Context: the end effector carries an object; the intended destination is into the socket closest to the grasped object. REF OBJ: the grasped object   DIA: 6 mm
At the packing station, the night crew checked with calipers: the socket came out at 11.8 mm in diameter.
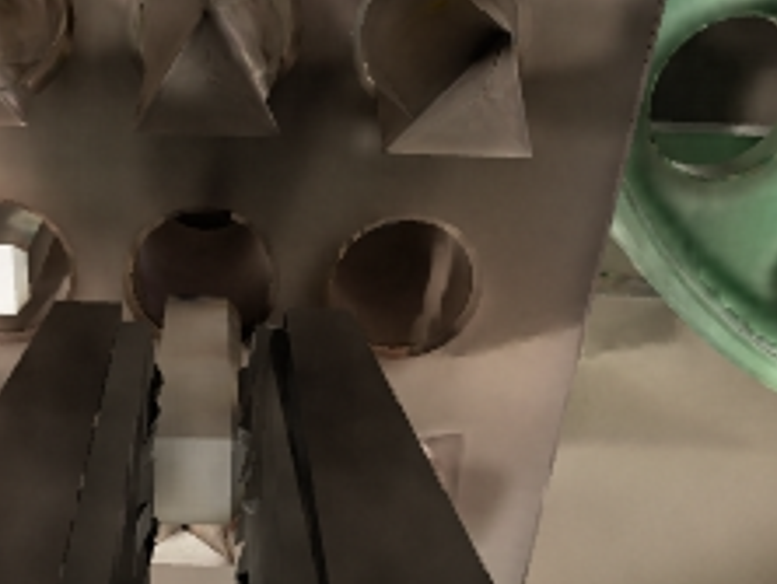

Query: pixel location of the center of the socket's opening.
(201, 282)

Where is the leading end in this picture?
(202, 329)

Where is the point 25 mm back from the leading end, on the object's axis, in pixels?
(198, 469)

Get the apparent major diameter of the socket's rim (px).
144 px

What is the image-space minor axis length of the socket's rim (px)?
131 px

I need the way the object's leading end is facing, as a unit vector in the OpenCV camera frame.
[0.00, -0.40, 0.91]

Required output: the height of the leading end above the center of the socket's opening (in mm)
0.9 mm

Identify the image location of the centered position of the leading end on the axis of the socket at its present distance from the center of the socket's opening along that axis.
(201, 286)

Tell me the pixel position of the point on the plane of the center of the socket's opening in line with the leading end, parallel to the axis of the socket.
(203, 324)

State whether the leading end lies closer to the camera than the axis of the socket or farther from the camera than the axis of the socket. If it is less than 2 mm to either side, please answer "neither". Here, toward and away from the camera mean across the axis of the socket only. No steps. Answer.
farther

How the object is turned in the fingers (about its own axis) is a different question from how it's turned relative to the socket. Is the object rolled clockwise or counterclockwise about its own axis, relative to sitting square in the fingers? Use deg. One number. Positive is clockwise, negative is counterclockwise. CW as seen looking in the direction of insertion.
-1

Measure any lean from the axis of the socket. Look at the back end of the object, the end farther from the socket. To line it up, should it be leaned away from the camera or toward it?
Away

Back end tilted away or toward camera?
toward
